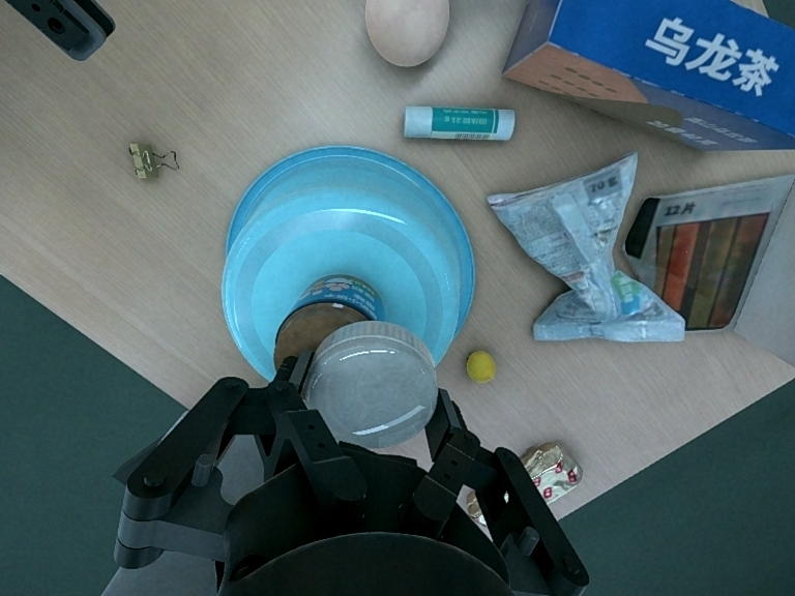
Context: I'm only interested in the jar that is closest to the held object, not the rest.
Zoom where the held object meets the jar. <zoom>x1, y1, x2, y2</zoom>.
<zoom>280, 170, 600, 490</zoom>
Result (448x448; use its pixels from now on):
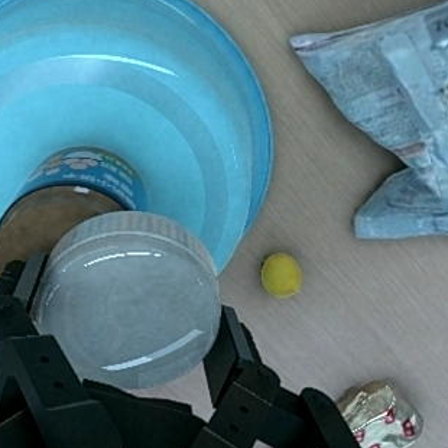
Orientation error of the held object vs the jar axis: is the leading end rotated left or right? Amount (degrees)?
left, 1.1°
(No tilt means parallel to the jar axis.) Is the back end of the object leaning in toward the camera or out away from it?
away
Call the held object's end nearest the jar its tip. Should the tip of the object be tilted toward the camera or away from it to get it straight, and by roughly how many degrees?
Away from the camera, 2.4°
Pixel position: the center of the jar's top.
(65, 270)
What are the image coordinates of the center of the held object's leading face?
(131, 285)
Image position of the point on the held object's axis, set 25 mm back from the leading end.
(128, 328)
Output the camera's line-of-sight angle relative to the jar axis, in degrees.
34.1°
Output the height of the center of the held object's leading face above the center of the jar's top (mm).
8.9 mm
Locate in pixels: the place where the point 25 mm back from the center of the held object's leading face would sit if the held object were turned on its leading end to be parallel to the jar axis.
(127, 325)
